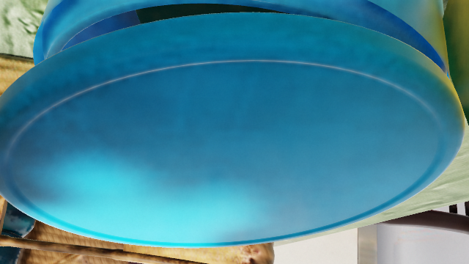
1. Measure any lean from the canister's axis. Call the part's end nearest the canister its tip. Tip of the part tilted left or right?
Left

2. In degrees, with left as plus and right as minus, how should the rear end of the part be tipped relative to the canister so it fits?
+10.4°

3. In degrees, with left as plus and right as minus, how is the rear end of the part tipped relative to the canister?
-10.4°

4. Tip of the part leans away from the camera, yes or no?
Yes
